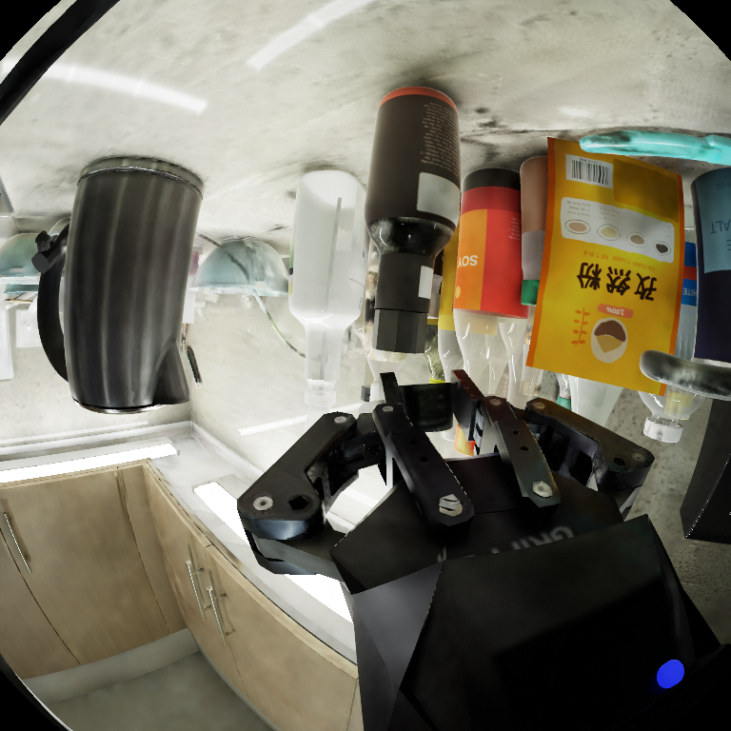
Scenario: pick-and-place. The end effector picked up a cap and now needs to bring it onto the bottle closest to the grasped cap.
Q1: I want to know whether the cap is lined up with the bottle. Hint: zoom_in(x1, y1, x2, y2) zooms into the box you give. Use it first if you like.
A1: zoom_in(360, 310, 540, 490)
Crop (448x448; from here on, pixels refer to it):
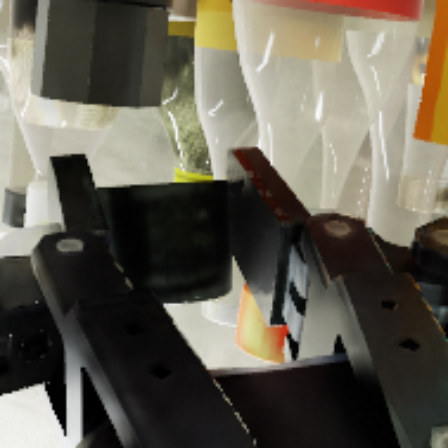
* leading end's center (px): (152, 184)
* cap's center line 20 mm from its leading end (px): (157, 277)
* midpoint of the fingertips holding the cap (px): (154, 195)
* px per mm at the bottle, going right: 4.6
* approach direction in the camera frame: [0.08, -0.99, -0.14]

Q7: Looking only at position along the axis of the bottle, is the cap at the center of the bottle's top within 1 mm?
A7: no
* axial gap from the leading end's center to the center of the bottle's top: 16.6 mm
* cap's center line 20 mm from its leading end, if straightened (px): (141, 273)
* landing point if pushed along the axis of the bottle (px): (160, 107)

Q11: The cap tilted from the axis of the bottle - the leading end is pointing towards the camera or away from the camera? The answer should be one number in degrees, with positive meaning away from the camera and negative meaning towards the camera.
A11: 11.2

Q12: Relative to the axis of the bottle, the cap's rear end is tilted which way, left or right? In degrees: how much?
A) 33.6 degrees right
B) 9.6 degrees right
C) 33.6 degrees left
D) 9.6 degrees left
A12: B

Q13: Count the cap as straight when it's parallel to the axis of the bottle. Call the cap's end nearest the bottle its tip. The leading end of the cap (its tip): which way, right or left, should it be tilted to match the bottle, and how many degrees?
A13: Right, 9.6°

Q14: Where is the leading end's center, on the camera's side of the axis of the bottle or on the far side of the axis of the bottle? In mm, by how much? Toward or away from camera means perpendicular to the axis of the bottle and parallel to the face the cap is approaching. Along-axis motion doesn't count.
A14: Unclear from this view: somewhere between 21.0 mm to the camera's side and 2.0 mm to the far side. A closer look or another angle would help.
